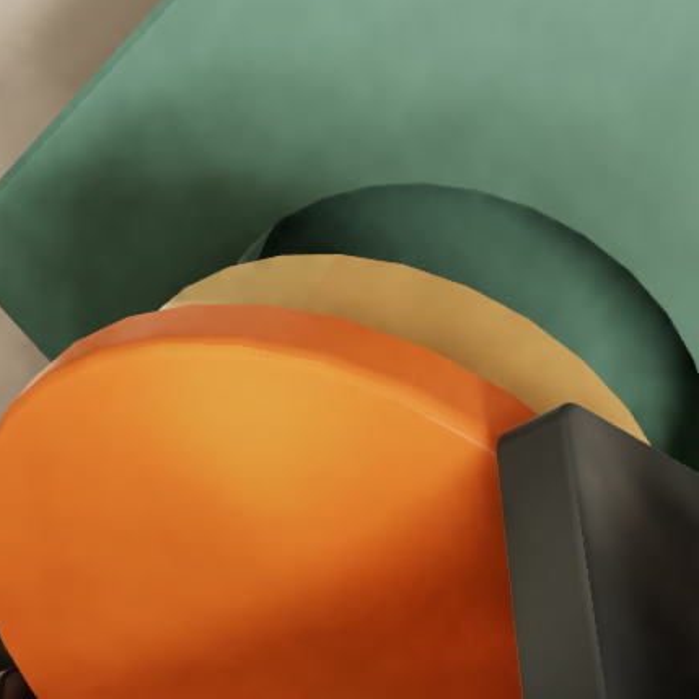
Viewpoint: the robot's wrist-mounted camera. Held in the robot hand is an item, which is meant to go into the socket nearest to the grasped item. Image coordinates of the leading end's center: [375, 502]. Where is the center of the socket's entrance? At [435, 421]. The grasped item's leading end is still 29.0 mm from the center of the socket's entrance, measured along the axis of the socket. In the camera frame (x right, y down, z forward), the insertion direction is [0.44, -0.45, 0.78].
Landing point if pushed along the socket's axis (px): [441, 380]
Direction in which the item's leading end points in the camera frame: [0.44, -0.50, 0.75]
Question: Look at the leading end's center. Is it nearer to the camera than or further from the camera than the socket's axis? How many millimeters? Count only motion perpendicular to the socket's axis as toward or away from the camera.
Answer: Nearer, 6.6 mm
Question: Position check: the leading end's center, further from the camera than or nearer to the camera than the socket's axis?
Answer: Nearer
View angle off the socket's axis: 36°
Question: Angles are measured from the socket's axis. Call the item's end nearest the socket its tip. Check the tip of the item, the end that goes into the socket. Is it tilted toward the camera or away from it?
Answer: Toward the camera
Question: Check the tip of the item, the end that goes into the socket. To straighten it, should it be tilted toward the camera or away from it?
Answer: Away from it
